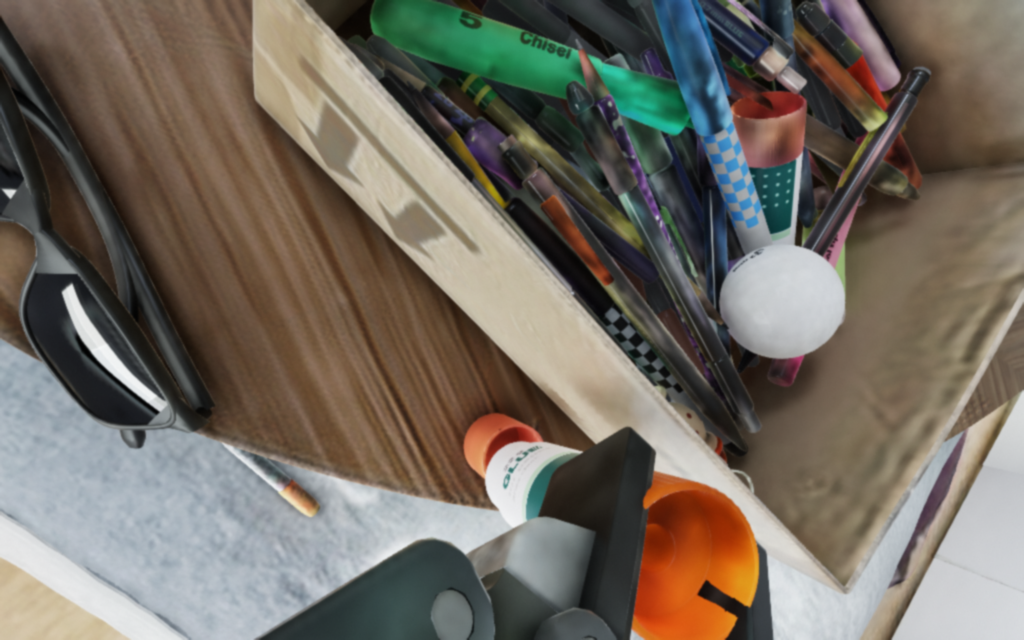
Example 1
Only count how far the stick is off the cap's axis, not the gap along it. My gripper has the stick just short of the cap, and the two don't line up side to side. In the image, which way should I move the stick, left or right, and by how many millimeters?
Right, 11 mm
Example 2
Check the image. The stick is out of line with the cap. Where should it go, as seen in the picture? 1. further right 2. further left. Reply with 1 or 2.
1
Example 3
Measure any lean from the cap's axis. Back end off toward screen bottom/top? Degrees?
Toward screen top, 9°
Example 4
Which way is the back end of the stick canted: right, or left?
It's canted left.
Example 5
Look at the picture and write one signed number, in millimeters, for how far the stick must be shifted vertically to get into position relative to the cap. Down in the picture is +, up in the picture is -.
+3 mm
